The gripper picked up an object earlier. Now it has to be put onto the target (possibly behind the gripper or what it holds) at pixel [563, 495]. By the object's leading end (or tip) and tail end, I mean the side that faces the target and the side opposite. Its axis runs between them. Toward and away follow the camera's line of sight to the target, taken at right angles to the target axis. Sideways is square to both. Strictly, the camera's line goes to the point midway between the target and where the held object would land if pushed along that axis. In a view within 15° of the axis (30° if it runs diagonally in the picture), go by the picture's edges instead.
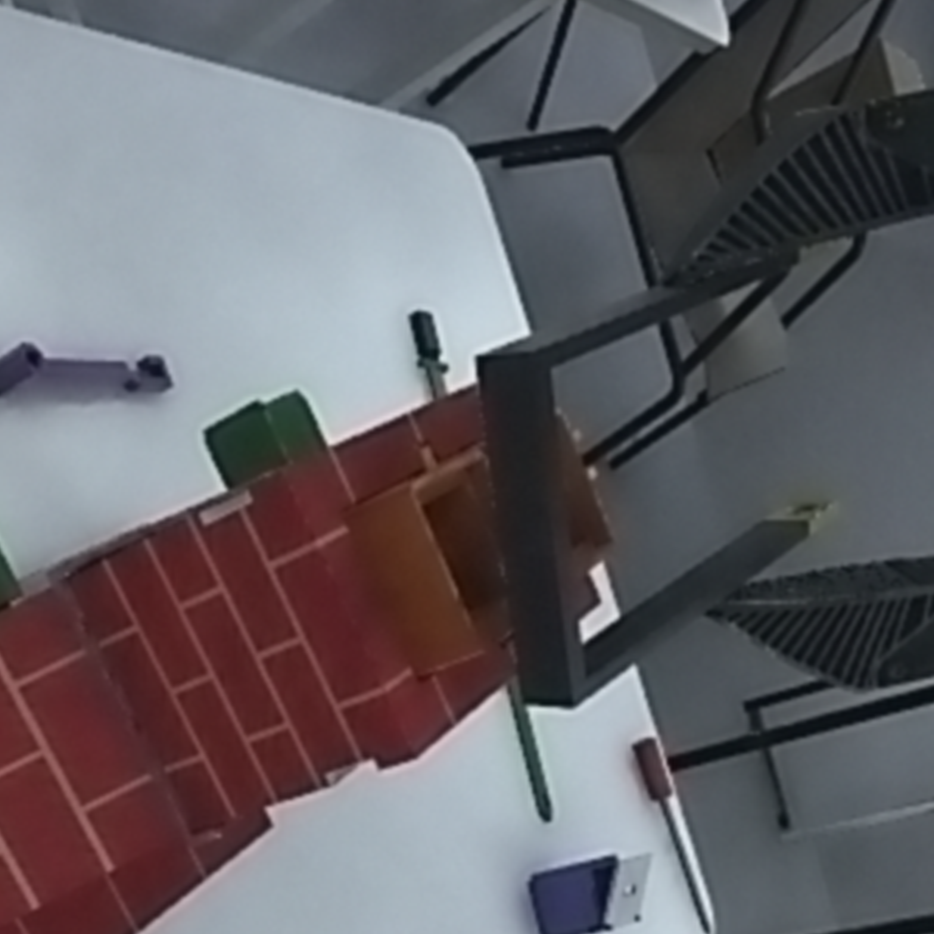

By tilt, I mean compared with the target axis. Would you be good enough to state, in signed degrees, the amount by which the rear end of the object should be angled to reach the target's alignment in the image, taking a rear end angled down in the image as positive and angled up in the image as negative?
-18.6°

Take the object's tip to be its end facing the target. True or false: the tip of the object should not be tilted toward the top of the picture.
True
